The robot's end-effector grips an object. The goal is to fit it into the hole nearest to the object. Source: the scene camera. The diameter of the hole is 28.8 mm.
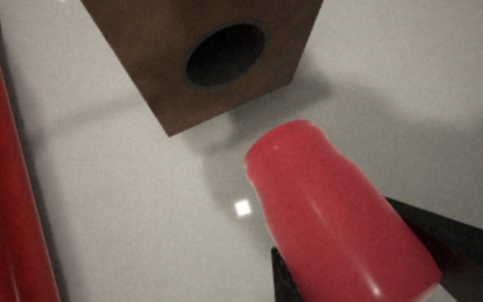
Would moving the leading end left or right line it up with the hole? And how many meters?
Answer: 0.0002 m left
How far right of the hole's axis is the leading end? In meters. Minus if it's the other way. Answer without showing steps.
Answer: 0.0002
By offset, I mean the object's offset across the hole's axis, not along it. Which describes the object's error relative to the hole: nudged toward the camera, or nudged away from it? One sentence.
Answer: It's nudged away from the camera.
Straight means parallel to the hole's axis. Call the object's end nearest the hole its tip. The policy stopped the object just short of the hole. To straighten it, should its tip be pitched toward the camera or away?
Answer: Its tip should be pitched toward the camera.
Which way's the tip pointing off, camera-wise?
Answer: Away from the camera.
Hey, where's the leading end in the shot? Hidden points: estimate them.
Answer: (280, 147)
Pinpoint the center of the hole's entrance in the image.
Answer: (226, 58)
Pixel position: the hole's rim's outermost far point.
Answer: (237, 76)
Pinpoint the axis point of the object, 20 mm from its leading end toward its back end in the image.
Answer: (321, 210)
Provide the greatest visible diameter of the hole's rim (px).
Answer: 89
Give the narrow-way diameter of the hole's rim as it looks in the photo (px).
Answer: 49
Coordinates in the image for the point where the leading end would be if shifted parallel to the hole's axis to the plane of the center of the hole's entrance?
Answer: (228, 60)
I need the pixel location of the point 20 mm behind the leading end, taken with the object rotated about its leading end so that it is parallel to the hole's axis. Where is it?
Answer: (318, 213)
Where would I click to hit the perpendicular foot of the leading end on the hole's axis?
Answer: (278, 147)
